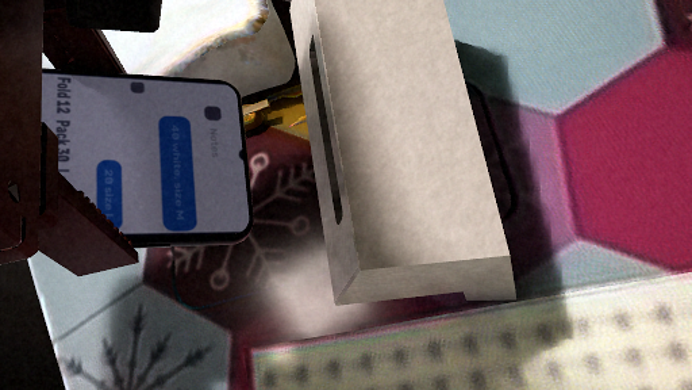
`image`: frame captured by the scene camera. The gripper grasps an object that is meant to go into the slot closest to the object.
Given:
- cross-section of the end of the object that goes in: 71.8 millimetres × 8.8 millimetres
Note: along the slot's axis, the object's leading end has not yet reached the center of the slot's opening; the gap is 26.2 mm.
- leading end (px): (247, 159)
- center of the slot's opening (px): (324, 127)
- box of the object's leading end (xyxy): [238, 89, 256, 235]
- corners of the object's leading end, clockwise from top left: (242, 89), (256, 227), (252, 235), (238, 99)
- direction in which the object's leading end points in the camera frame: [0.93, 0.01, 0.36]
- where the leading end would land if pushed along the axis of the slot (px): (310, 156)
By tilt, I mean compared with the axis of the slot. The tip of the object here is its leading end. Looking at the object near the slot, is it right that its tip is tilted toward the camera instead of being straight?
No
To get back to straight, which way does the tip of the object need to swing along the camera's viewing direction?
Toward the camera
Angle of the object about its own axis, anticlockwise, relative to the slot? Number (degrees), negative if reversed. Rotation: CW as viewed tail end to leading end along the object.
1
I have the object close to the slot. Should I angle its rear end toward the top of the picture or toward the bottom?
Bottom
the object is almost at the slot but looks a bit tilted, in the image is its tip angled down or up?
its tip is angled down.
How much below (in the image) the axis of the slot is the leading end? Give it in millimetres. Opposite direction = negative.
10.9
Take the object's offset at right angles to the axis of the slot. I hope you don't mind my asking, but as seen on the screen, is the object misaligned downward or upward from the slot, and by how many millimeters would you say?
Downward, 10.9 mm
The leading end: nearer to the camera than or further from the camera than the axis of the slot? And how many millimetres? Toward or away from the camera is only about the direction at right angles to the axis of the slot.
Can't tell exactly from this view: somewhere between 26.0 mm further and 37.0 mm further. A closer look or another angle would help.
